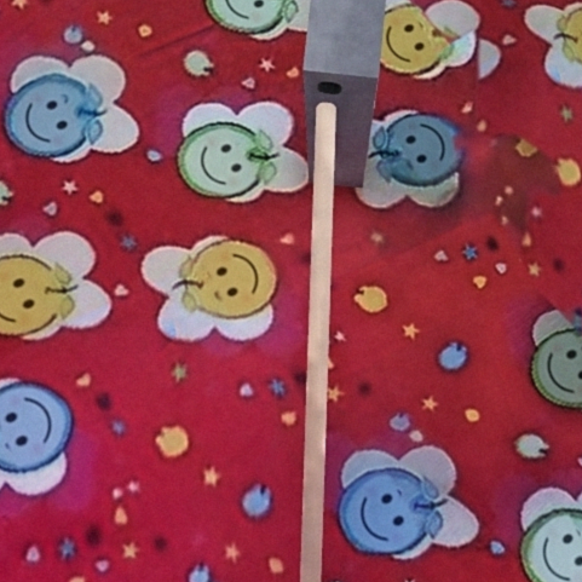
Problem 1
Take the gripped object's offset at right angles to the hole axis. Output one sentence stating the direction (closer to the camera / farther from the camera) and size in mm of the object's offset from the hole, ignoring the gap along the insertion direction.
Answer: The object is 2.3 mm closer to the camera.

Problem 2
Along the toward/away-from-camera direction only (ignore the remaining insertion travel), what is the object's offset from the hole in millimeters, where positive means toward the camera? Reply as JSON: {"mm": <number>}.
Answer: {"mm": 2.3}

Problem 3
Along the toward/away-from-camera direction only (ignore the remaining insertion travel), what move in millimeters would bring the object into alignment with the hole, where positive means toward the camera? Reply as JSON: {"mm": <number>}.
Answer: {"mm": -2.3}

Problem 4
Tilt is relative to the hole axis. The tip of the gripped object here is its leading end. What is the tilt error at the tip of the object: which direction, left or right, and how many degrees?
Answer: Left, 4°

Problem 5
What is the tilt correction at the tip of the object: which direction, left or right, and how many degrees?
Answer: Right, 4°

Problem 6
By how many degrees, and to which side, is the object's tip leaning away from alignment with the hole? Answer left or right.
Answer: 4 degrees, left
